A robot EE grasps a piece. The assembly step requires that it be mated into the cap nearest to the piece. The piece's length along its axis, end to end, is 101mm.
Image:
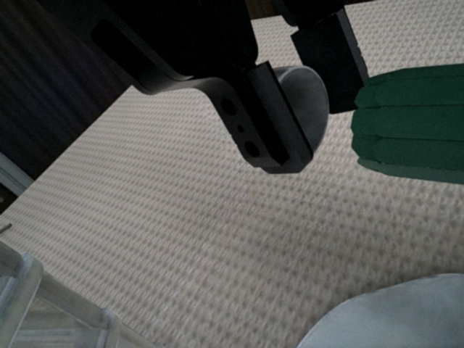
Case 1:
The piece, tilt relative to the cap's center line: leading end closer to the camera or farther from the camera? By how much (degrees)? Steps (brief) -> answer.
Leading end at (370, 123)
20 mm back along its center line: (438, 124)
If it were straight, that would be at (436, 127)
The difference has a component of 1.9 px farther from the camera
At about 1.26 px/mm, that's 1.9 / 1.26 = 1.5 mm
Its back end leans asin(1.5 / 20) = 4° that way, so its leading end points closer to the camera
Answer: closer, 4°

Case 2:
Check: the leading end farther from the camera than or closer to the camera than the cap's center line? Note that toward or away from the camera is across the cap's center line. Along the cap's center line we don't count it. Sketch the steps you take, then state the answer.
Leading end at (370, 123), cap at (301, 116)
Gap along the axis ≈ 29.7 mm
Pushed straight in, it lands at (298, 119)
Its miss has a component of 2.6 px closer to the camera
Scale that way ≈ 1.59 px/mm
Offset = 2.6 / 1.59 = 1.6 mm
Answer: closer

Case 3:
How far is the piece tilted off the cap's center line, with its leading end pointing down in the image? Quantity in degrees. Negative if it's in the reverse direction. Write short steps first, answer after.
Leading end at (370, 123)
20 mm back along its center line: (438, 124)
If it were straight, that would be at (436, 127)
The difference has a component of 2.7 px up in the image
At about 3.53 px/mm, that's 2.7 / 3.53 = 0.8 mm
Its back end leans asin(0.8 / 20) = 2° that way, so its leading end points down in the image
Answer: 2
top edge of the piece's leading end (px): (374, 75)
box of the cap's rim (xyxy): [271, 71, 326, 159]
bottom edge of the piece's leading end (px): (366, 168)
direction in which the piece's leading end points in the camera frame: [-0.72, -0.12, 0.69]
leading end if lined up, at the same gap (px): (373, 120)
